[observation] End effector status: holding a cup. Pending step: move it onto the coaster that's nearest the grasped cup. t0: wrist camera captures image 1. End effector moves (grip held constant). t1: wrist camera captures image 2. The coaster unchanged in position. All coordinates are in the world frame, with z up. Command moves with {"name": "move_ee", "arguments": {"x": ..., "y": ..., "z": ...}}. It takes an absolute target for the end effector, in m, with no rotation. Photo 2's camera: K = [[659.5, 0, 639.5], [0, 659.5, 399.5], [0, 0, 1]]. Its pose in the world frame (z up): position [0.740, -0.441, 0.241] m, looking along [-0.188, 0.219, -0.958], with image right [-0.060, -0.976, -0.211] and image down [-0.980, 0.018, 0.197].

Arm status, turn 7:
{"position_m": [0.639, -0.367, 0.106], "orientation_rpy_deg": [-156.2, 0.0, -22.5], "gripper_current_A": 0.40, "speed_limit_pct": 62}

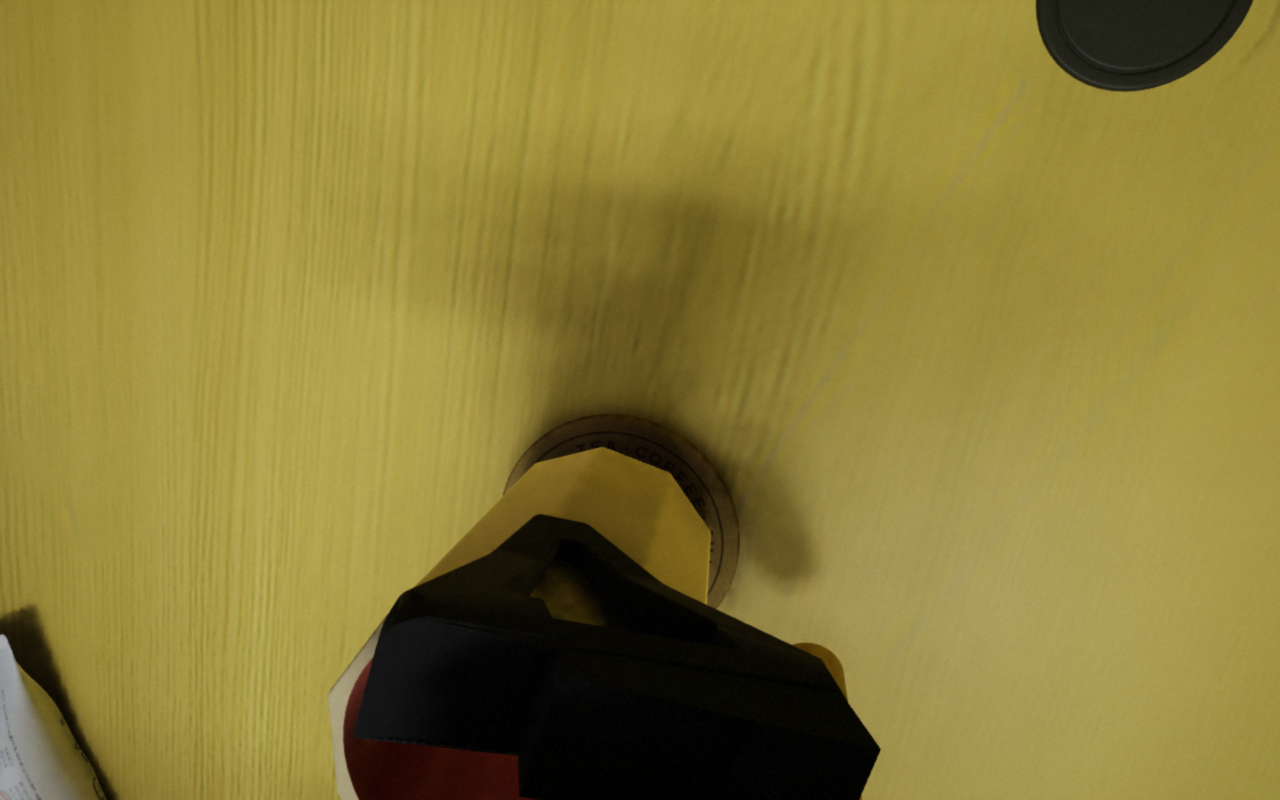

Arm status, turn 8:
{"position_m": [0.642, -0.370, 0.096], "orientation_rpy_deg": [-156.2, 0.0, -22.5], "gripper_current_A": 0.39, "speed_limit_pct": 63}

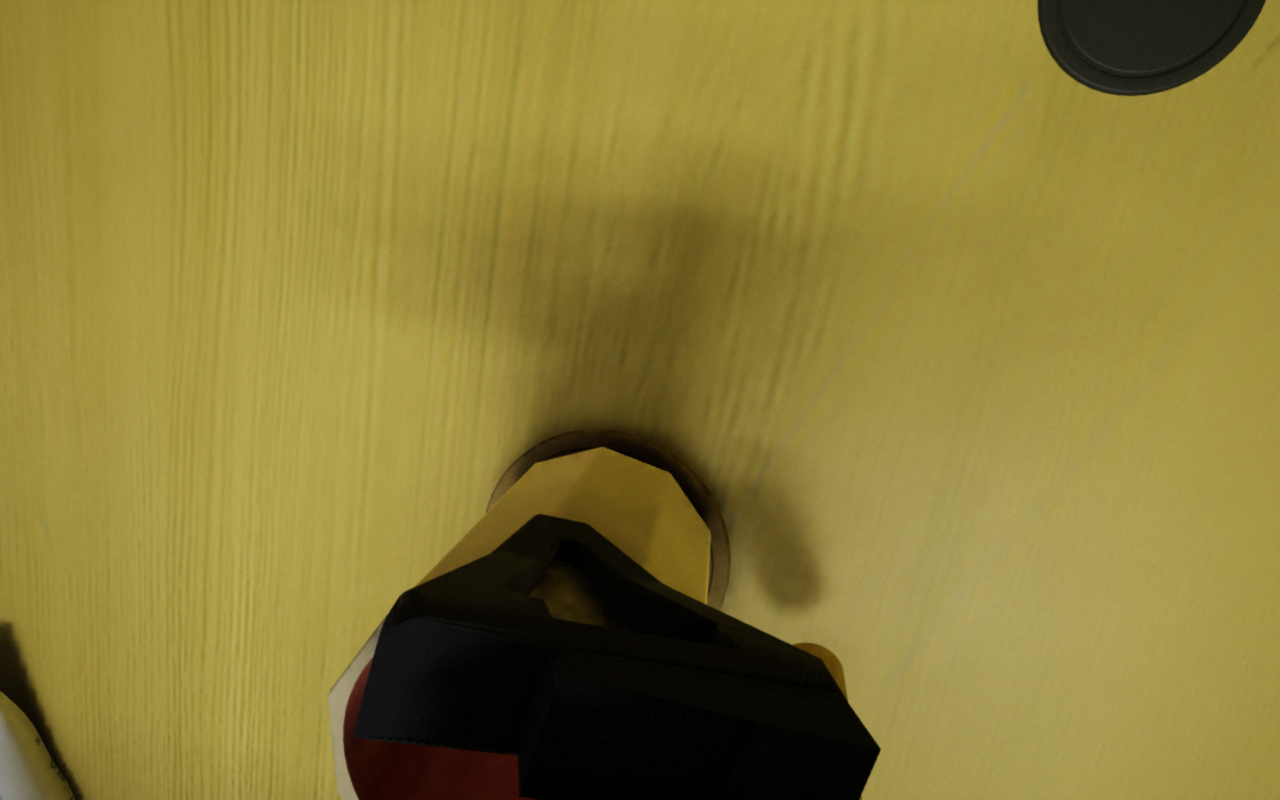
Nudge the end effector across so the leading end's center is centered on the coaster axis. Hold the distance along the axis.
{"name": "move_ee", "arguments": {"x": 0.636, "y": -0.367, "z": 0.096}}
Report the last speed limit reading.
63%
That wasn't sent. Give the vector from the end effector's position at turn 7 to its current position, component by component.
[0.003, -0.003, -0.010]
